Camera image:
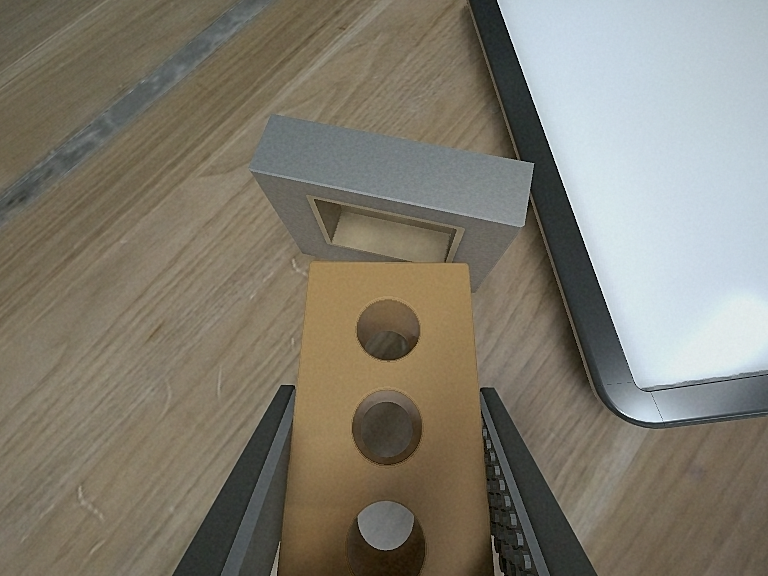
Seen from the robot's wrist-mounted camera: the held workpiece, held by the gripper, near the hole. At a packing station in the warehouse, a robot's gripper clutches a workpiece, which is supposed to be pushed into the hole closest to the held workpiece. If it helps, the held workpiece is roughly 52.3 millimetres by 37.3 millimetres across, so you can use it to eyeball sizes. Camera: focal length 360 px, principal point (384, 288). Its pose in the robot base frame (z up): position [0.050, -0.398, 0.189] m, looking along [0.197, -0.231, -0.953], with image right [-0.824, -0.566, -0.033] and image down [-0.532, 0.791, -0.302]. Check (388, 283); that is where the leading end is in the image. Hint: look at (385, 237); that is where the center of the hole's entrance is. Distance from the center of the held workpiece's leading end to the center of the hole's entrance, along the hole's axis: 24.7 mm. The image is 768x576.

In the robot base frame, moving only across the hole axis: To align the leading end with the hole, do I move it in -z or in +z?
-z
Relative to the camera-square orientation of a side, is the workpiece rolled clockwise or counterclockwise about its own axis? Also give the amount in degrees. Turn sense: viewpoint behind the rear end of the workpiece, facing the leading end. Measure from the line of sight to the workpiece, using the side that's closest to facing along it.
clockwise, 0.2°
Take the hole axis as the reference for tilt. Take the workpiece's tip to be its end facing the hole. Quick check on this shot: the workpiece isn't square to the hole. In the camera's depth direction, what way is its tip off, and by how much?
Away from the camera, 6.8°
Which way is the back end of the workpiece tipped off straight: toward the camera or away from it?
The back end is tipped toward the camera.
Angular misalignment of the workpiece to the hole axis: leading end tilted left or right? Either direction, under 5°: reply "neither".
left
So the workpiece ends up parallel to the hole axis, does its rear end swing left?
yes
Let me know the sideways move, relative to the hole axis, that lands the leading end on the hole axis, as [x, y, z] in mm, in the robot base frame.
[7.5, 2.8, -14.5]
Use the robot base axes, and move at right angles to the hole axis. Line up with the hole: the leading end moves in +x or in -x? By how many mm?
+x, 8 mm
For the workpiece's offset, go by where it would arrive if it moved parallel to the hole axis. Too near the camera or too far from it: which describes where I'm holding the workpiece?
Too near the camera.
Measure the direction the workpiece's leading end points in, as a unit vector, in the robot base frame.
[0.55, -0.83, -0.09]
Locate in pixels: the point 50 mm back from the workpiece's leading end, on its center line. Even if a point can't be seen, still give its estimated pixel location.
(386, 426)
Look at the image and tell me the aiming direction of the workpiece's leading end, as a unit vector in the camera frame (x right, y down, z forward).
[0.02, -0.92, 0.38]
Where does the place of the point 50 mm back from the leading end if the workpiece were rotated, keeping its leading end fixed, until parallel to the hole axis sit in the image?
(351, 421)
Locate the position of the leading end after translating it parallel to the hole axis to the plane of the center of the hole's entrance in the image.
(403, 225)
